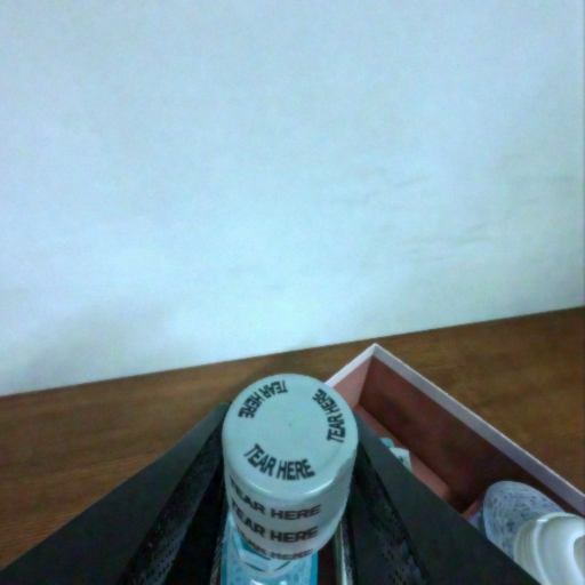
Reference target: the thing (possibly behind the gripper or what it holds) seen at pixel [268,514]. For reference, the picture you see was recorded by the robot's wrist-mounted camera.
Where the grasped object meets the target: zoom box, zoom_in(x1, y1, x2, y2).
zoom_in(130, 315, 400, 585)
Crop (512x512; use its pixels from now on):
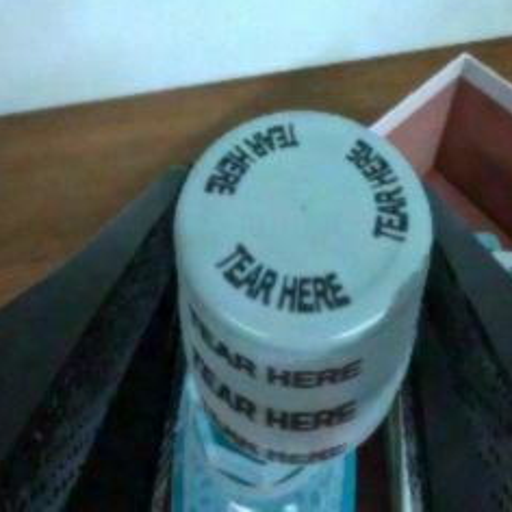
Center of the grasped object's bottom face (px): (297,334)
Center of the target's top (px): (262,378)
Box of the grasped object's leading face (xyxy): [190, 235, 402, 468]
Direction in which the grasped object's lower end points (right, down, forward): [-0.04, 0.84, 0.55]

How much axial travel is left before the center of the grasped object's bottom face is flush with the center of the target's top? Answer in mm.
Hard to tell when looking along the axis: probably 21 to 35 mm. A look from the side would settle it.
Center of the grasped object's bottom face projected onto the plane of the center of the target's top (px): (295,380)

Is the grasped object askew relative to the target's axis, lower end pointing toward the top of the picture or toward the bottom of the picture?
Down

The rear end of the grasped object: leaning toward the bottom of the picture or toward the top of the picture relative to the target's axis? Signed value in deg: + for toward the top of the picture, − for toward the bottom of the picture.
7

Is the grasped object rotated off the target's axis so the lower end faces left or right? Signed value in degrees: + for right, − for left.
-1

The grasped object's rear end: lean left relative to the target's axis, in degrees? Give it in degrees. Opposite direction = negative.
-1
